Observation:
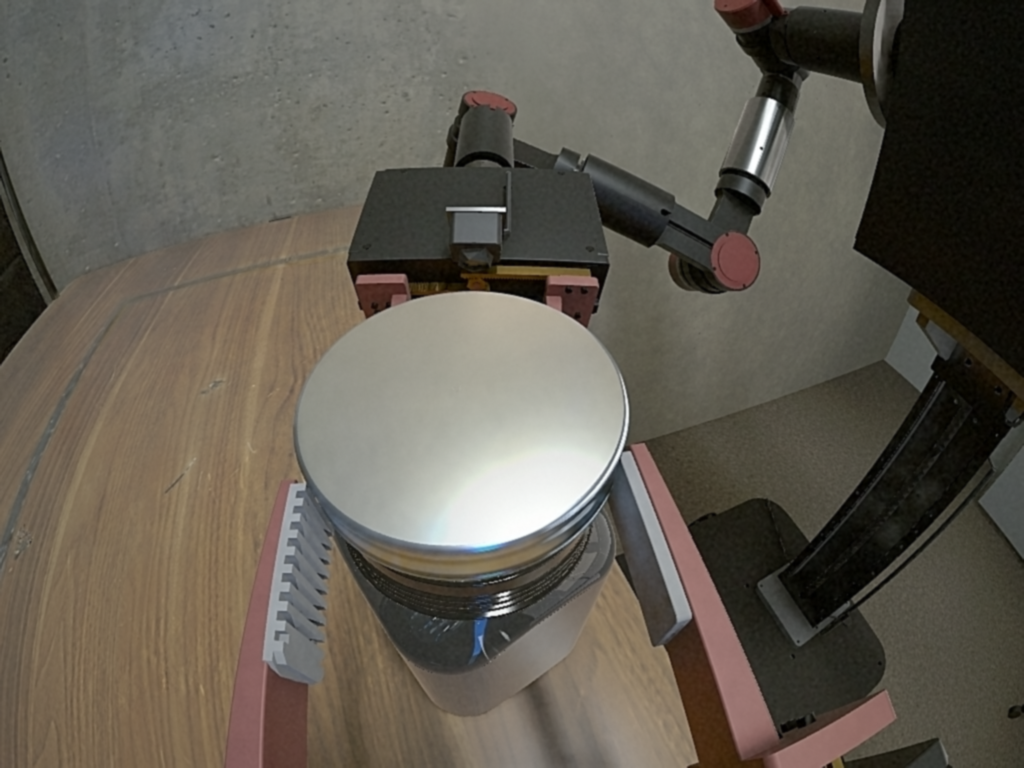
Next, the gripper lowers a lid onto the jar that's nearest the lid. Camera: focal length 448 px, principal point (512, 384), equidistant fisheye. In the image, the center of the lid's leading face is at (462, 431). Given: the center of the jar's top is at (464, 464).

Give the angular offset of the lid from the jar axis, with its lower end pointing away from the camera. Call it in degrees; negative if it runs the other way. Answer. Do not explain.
7

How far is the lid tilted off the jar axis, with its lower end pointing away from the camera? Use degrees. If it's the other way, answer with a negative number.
7

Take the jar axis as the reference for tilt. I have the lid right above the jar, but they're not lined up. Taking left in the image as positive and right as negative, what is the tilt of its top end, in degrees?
3°

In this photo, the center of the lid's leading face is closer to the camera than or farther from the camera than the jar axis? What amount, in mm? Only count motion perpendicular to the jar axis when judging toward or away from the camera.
Closer, 0.3 mm

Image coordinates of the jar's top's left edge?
(333, 470)

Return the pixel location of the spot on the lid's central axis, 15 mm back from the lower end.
(457, 392)

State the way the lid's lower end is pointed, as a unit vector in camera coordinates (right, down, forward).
[0.00, 0.69, 0.73]

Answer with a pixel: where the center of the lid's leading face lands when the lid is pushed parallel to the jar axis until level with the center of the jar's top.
(465, 465)

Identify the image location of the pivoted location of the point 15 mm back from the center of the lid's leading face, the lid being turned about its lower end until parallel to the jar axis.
(460, 387)
